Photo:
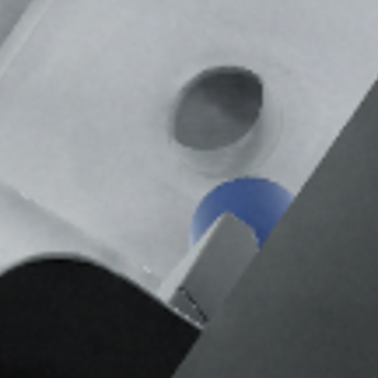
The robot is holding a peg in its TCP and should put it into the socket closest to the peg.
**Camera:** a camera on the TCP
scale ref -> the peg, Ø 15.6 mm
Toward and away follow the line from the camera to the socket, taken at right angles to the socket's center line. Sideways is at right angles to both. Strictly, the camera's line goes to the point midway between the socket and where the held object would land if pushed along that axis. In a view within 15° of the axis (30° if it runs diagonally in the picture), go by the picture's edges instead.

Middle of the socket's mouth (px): (226, 122)
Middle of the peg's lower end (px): (248, 232)
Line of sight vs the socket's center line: 20.0°
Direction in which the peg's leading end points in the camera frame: [-0.05, -0.16, 0.99]
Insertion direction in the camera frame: [-0.15, -0.12, 0.98]
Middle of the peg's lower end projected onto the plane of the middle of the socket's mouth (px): (218, 179)
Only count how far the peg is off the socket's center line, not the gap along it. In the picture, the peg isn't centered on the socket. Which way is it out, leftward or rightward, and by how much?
Leftward, 5.3 mm
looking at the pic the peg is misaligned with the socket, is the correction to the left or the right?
to the right
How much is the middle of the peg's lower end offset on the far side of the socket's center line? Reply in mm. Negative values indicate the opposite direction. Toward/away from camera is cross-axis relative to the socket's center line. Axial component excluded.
6.7
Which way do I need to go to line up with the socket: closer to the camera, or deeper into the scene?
Closer to the camera.
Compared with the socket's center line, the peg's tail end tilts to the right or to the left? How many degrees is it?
5.5° left
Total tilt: 5.6°
